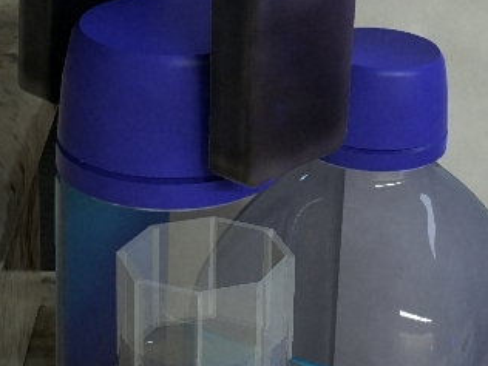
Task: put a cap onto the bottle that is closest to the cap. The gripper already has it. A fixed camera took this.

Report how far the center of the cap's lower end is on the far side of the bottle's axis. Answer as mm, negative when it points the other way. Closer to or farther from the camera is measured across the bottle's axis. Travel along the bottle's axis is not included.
-6
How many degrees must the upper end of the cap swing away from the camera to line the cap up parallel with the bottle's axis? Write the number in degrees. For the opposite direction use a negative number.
1.3
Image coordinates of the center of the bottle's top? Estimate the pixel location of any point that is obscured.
(206, 253)
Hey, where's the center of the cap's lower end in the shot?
(172, 165)
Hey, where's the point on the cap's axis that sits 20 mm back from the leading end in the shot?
(173, 33)
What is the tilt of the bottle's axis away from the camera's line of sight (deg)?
63.2°
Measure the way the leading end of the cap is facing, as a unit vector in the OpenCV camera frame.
[-0.08, 0.94, 0.34]
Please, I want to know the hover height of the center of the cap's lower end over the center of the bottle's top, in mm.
17 mm
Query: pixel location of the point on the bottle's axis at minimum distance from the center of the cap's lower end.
(208, 149)
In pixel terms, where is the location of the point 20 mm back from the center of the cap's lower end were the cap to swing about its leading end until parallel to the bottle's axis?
(173, 31)
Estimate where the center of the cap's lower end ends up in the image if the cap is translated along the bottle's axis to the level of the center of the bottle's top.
(171, 272)
